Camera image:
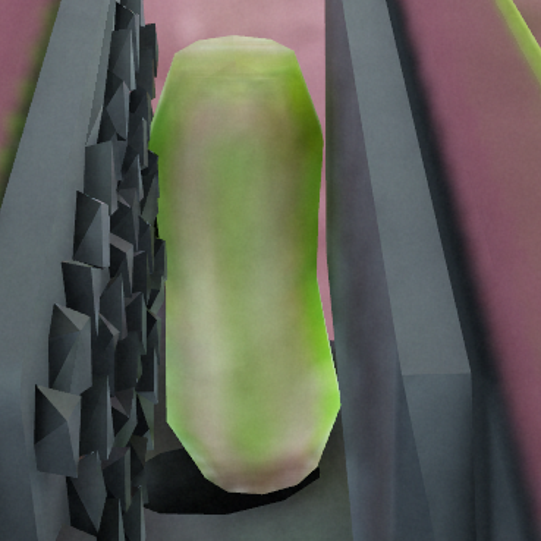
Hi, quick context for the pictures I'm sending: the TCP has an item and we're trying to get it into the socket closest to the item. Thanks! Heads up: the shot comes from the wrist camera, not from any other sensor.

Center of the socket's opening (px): (220, 476)
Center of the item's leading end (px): (260, 463)
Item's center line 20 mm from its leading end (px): (231, 227)
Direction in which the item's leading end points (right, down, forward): [0.08, 0.80, 0.59]
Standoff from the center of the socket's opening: 1.1 mm
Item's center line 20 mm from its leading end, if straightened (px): (229, 211)
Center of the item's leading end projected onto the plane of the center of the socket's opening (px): (262, 475)

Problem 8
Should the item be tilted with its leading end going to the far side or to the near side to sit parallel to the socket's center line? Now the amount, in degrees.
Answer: Near side, 5°

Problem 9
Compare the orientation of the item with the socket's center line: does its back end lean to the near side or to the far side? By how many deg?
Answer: Near side, 5°

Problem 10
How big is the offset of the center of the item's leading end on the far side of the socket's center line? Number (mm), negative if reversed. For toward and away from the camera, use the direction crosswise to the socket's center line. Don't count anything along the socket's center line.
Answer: -0.6
